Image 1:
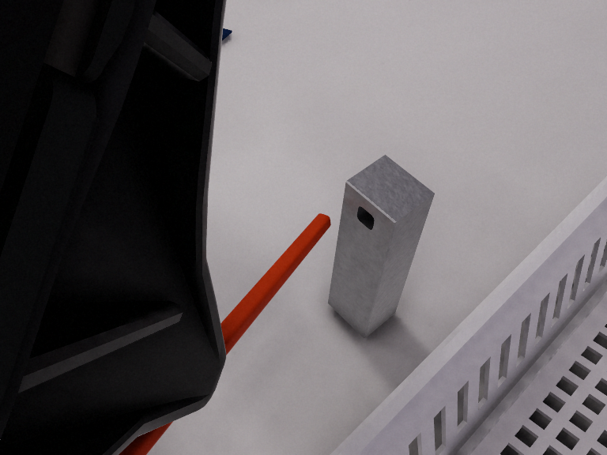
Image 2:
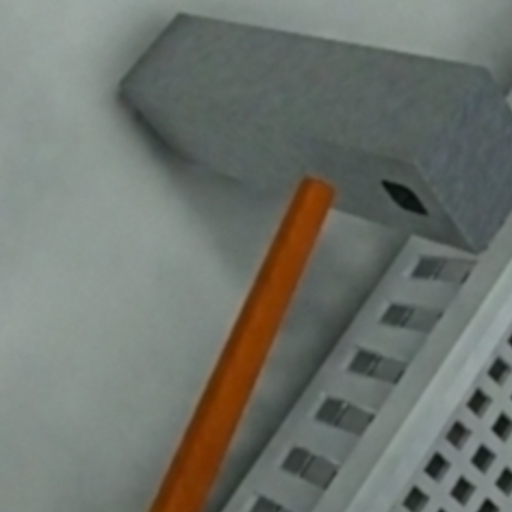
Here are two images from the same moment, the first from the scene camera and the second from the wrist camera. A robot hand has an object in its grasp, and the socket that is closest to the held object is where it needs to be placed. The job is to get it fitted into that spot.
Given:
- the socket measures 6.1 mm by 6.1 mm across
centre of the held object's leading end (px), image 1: (325, 218)
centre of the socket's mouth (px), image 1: (365, 218)
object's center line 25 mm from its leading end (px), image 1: (274, 279)
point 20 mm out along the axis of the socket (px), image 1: (310, 257)
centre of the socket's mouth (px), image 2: (404, 198)
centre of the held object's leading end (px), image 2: (319, 182)
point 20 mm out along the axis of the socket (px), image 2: (310, 322)
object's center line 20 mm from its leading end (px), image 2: (253, 333)
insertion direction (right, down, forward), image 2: [0.59, -0.77, 0.27]
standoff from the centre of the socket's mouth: 6 mm
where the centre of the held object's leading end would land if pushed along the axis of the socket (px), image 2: (348, 145)
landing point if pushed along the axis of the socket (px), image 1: (341, 207)
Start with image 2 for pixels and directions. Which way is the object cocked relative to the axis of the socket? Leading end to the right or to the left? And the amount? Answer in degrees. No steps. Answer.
13.6° left
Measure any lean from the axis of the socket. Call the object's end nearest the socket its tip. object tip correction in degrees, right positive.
13.6
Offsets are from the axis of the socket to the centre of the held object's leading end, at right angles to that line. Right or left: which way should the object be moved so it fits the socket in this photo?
right
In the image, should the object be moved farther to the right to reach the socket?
Yes
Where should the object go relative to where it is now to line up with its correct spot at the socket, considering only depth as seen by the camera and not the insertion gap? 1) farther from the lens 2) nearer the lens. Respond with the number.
1
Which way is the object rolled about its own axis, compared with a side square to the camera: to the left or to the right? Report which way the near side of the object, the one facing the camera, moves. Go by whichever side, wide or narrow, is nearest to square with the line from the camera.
right
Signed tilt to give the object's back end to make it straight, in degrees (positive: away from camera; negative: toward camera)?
-7.7°
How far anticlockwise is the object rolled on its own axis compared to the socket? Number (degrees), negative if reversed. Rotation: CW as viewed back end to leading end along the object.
13.1
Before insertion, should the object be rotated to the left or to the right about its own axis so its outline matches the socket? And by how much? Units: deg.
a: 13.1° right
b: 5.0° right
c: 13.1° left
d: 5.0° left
a
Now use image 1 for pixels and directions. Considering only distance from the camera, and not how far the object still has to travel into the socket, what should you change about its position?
Move it closer to the camera
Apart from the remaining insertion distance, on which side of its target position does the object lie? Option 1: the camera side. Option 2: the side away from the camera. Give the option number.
2
